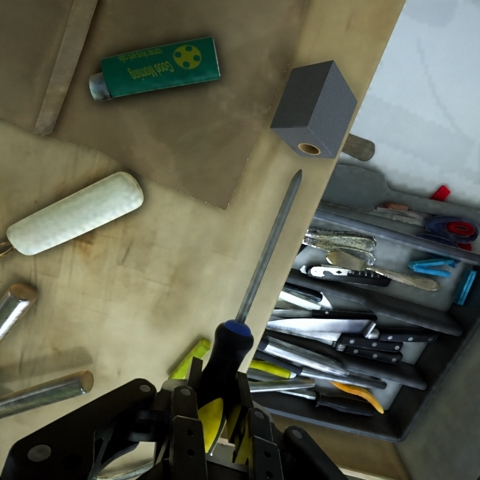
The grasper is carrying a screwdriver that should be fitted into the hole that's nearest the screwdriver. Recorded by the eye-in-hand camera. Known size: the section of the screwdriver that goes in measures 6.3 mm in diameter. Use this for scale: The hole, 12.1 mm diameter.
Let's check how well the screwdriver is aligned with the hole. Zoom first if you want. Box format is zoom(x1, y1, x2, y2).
zoom(260, 130, 360, 230)
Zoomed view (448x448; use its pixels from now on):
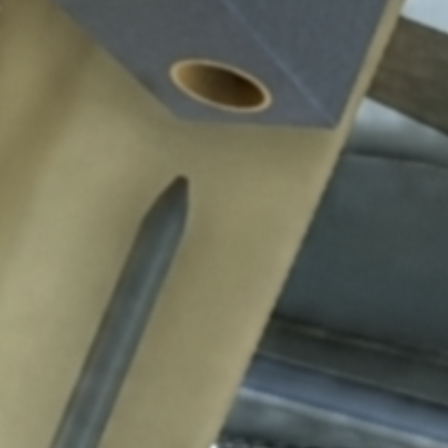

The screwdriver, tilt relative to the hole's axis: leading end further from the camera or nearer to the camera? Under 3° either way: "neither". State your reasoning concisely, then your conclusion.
If it were straight, the screwdriver would be seen about 72° from end-on
It's seen about 72° from end-on
Its back end leans 72 - 72 = 0°
Final answer: neither

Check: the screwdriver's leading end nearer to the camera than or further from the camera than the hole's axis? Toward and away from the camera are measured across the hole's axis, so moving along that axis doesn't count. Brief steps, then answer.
Leading end at (183, 177), hole at (220, 86)
Gap along the axis ≈ 10.0 mm
Pushed straight in, it lands at (209, 110)
Its miss has a component of 26.1 px further from the camera
Scale that way ≈ 2.84 px/mm
Offset = 26.1 / 2.84 = 9.2 mm
Final answer: further
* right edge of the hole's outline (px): (264, 101)
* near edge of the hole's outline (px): (227, 68)
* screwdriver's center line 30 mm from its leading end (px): (102, 377)
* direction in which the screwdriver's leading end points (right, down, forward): [0.37, -0.93, 0.01]
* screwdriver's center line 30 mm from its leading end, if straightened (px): (104, 377)
